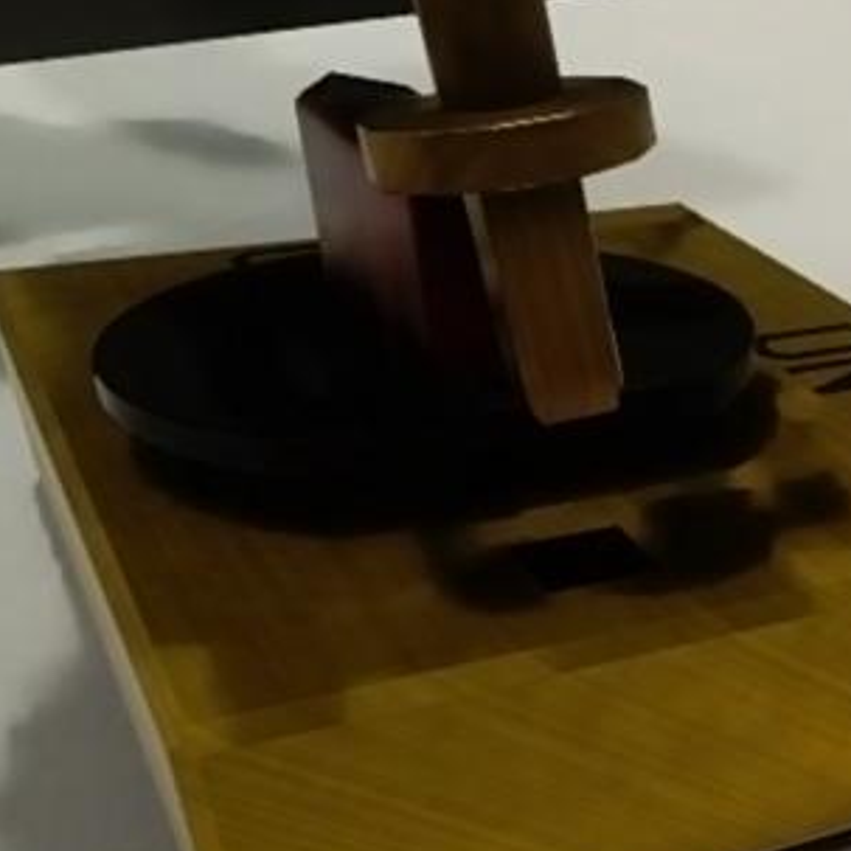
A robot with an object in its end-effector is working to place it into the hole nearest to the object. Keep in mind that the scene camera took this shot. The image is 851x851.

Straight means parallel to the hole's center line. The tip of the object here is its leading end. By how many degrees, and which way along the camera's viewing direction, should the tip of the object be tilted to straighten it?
3° away from the camera

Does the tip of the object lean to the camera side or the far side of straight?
It leans to the camera side, by 3°.

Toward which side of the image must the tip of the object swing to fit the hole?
Left

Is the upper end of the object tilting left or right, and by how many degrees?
Left, 7 degrees

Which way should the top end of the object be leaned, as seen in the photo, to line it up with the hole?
Right
